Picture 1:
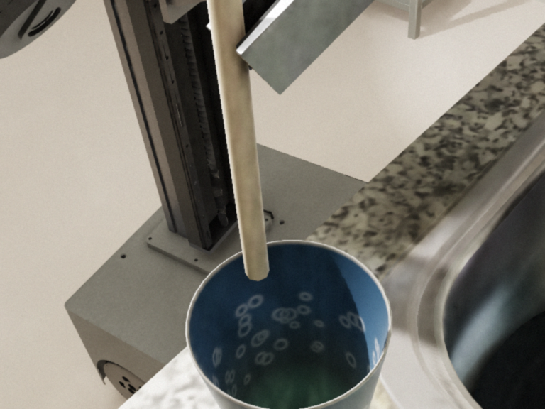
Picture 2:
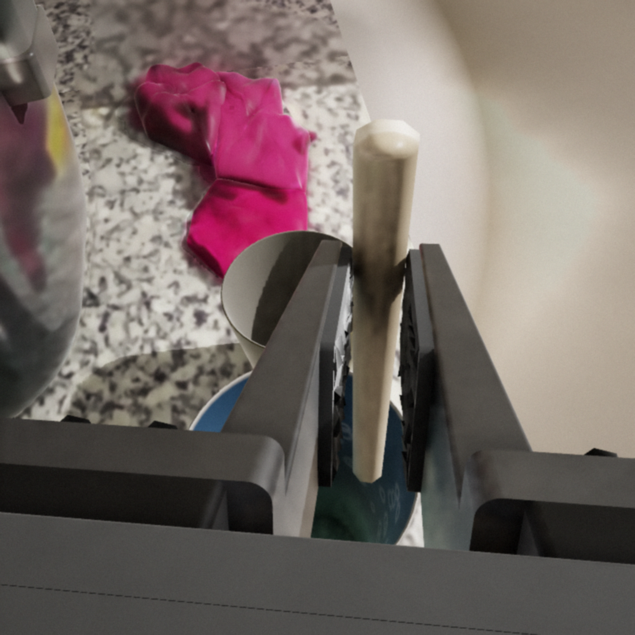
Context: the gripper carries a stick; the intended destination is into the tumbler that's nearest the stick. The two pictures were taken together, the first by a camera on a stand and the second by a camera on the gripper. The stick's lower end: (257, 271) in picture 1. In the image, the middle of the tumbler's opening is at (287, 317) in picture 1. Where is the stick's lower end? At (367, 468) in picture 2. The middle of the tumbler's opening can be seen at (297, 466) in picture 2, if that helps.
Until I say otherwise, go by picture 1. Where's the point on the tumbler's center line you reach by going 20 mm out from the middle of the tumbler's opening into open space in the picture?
(284, 288)
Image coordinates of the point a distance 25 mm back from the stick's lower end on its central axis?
(252, 234)
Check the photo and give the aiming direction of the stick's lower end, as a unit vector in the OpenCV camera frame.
[0.06, 0.70, 0.71]
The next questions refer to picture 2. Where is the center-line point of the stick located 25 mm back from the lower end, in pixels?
(369, 441)
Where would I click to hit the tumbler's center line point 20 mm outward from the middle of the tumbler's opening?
(294, 444)
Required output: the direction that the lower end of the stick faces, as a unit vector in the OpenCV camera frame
[0.05, 0.55, 0.83]
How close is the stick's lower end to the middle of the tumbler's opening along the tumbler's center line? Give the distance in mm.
5.3 mm
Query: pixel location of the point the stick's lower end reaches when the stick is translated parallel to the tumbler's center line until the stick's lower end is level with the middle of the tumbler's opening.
(367, 473)
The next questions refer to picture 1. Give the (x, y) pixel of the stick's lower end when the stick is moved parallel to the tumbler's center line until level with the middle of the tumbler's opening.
(258, 278)
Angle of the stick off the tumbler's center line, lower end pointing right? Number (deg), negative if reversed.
-1
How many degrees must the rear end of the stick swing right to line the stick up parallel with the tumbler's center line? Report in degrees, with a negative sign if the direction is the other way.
-1
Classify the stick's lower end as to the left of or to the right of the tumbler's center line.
left
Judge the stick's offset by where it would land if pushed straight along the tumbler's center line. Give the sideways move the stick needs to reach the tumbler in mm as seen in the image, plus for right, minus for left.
+10.6 mm
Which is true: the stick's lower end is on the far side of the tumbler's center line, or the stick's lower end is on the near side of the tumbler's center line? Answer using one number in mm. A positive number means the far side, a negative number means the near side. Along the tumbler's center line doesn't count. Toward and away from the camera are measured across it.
23.3
